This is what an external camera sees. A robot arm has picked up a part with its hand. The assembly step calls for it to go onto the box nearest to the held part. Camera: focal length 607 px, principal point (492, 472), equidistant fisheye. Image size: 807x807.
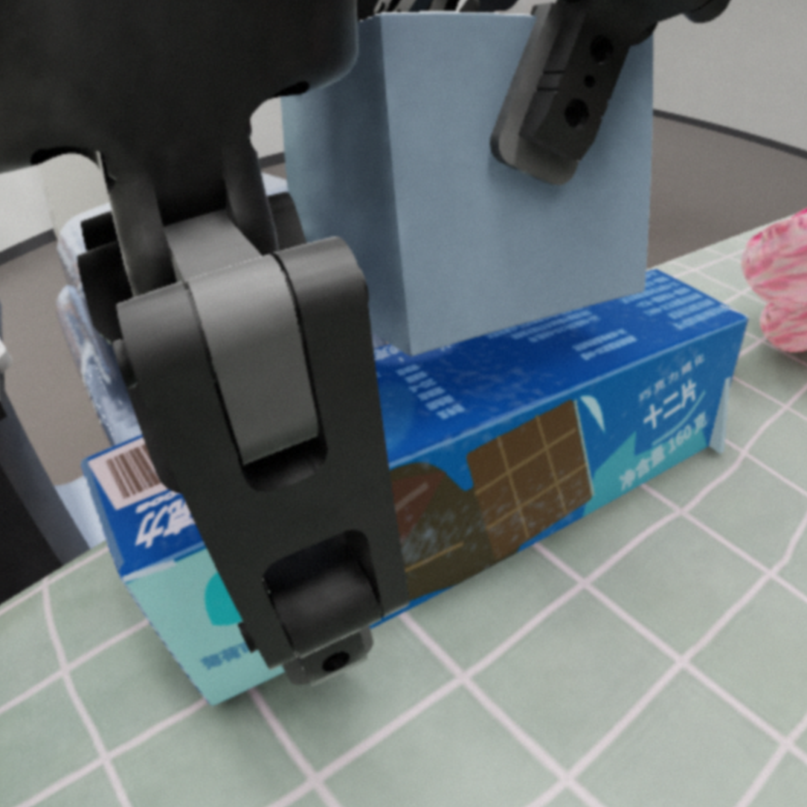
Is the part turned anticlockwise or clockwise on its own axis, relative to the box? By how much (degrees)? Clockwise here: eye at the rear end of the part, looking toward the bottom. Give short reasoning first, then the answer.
Across its bottom, its midline runs from (337, 317) to (563, 261)
Matched to the box, that would run from (337, 318) to (561, 261)
So it's rolled about 1° clockwise
Final answer: Clockwise, 1 degree
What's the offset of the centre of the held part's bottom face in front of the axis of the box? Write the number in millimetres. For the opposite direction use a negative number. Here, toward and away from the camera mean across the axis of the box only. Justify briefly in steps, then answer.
Bottom at (460, 284), box at (461, 367)
Gap along the axis ≈ 16.7 mm
Pushed straight on, it lands at (461, 334)
Its miss has a component of 32.9 px away from the viewer
Scale that way ≈ 1.77 px/mm
Offset = 32.9 / 1.77 = 18.6 mm
Final answer: -18.6
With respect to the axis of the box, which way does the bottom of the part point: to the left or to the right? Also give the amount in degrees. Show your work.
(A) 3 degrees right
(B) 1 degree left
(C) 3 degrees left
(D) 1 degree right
Bottom at (460, 284)
50 mm back along its center line: (449, 110)
If it were straight, that would be at (459, 112)
The difference has a component of 9.8 px to the left
At about 3.9 px/mm, that's 9.8 / 3.9 = 2.5 mm
Its rear end leans asin(2.5 / 50) = 3° that way, so its bottom points to the right
Final answer: A
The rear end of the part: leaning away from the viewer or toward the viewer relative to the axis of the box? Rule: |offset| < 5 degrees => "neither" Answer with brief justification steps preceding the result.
If it were straight, the part would be seen about 65° from end-on
It's seen about 72° from end-on
Its rear end leans 72 - 65 = 7° away from the viewer, so its bottom points toward the viewer
Final answer: Away
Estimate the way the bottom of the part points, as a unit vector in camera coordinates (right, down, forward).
[0.04, 0.81, 0.59]
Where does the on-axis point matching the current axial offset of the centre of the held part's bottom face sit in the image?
(461, 314)
